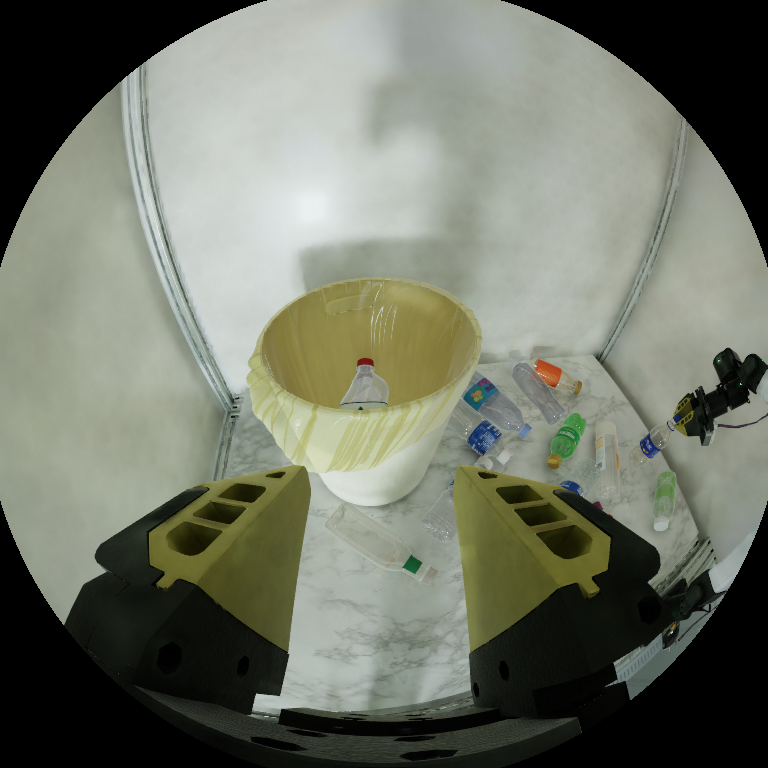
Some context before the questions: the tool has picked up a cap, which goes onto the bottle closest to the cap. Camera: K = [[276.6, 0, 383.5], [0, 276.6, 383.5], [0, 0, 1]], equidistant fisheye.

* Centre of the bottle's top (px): [674, 422]
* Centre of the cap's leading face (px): [677, 421]
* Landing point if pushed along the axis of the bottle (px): [675, 423]
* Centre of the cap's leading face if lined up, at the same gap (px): [676, 420]
